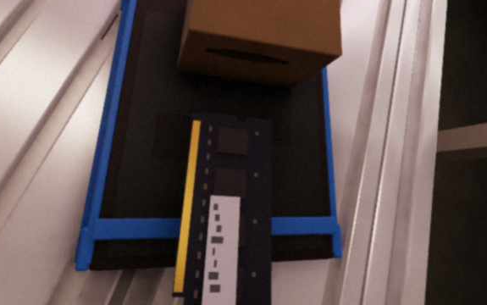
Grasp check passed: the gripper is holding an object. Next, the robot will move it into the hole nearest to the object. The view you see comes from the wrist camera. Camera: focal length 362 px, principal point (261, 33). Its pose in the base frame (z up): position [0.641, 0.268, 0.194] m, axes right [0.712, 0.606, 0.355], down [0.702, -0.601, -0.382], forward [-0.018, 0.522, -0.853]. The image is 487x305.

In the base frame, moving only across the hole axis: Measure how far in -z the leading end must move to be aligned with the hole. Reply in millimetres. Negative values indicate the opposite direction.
0

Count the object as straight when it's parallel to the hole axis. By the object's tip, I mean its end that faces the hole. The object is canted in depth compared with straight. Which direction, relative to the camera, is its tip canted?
Away from the camera

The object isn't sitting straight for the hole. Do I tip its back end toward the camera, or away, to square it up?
Away

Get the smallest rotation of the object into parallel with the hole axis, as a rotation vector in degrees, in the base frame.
[5, 4, 0]

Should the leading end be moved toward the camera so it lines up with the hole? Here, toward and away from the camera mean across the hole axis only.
No

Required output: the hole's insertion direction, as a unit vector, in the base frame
[-0.60, 0.80, 0.00]

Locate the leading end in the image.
(233, 116)

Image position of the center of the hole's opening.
(248, 56)

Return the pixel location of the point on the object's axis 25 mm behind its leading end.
(229, 187)

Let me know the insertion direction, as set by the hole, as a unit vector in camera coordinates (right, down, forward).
[0.05, -0.90, 0.43]

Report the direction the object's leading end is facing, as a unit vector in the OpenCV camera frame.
[0.02, -0.85, 0.52]

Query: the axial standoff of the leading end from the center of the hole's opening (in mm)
25

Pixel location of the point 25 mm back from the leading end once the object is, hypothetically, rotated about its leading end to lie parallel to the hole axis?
(227, 188)

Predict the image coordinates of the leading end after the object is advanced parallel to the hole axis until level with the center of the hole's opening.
(238, 54)
